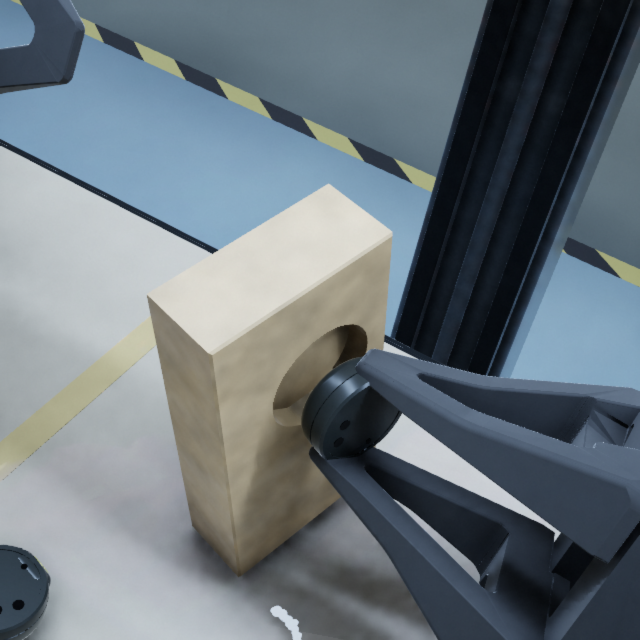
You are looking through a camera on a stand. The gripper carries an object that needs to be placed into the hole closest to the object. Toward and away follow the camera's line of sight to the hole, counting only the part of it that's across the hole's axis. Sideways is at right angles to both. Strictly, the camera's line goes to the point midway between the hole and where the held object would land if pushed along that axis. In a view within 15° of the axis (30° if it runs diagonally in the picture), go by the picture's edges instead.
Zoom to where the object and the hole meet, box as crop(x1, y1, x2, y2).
crop(250, 310, 420, 480)
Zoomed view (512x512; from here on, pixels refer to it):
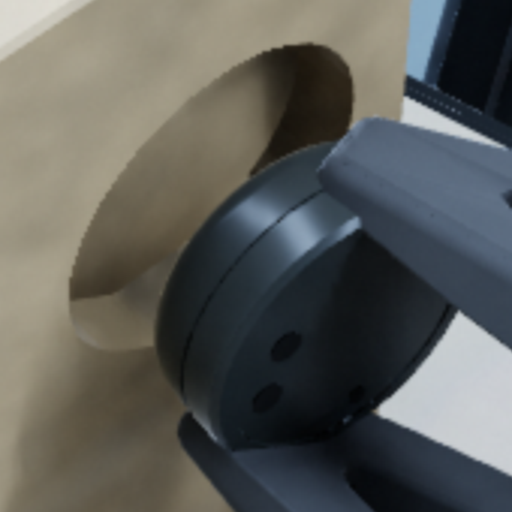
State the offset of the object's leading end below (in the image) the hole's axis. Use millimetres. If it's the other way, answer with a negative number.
0
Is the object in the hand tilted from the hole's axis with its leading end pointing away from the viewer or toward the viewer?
Away
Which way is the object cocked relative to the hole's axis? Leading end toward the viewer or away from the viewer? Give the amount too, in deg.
Away, 5.2°
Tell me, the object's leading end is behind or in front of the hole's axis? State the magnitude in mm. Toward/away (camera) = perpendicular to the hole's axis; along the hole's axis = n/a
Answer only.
0 mm
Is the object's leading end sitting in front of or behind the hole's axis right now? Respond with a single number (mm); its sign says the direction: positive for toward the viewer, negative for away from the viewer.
0
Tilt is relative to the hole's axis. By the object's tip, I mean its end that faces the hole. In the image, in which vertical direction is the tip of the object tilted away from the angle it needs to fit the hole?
Up
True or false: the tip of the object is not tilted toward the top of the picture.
False
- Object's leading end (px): (262, 246)
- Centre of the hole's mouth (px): (215, 202)
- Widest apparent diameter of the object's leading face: 284 px
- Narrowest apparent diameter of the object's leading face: 143 px
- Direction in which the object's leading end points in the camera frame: [-0.59, -0.58, 0.56]
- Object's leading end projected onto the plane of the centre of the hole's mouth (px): (216, 204)
